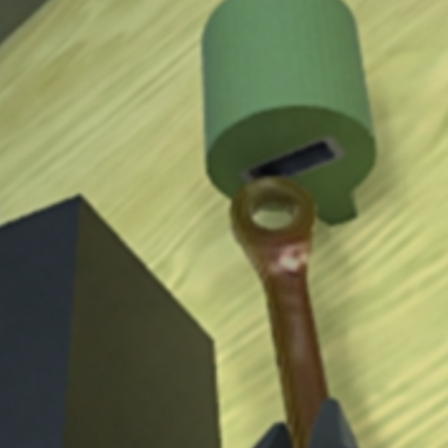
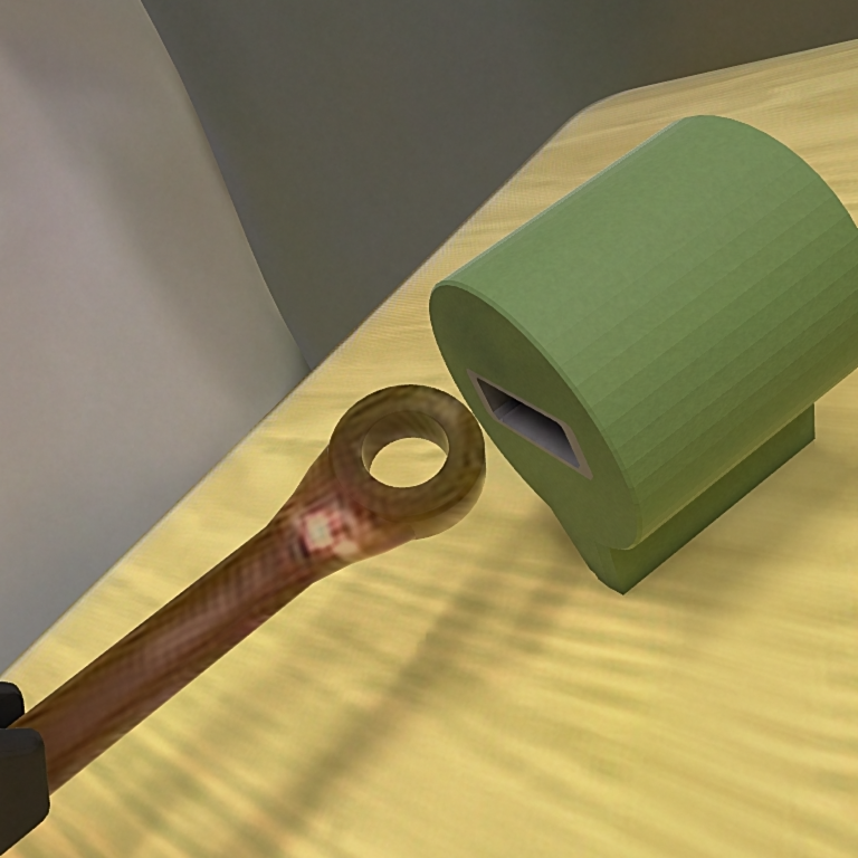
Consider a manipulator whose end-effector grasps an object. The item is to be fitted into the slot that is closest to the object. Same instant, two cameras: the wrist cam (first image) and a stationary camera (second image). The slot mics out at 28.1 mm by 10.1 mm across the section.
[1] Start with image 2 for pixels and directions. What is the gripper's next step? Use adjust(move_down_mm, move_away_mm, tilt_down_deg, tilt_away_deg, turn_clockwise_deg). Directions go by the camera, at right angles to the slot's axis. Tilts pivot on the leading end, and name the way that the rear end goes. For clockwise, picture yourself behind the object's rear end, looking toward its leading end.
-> adjust(7.0, -4.9, -2, 5, -31)
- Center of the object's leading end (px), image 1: (266, 184)
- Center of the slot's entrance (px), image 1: (291, 164)
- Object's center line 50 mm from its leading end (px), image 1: (291, 317)
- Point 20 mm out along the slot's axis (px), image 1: (296, 215)
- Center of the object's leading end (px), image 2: (465, 414)
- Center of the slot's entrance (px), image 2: (525, 420)
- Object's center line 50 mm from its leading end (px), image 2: (234, 597)
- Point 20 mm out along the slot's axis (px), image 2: (433, 488)
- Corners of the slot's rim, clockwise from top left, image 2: (474, 375), (561, 424), (582, 471), (495, 417)
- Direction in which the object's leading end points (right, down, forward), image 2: [0.75, -0.59, 0.29]
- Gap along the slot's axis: 6.8 mm
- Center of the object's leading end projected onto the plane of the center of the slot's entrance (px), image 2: (495, 393)
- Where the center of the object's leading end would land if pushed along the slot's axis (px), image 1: (265, 167)
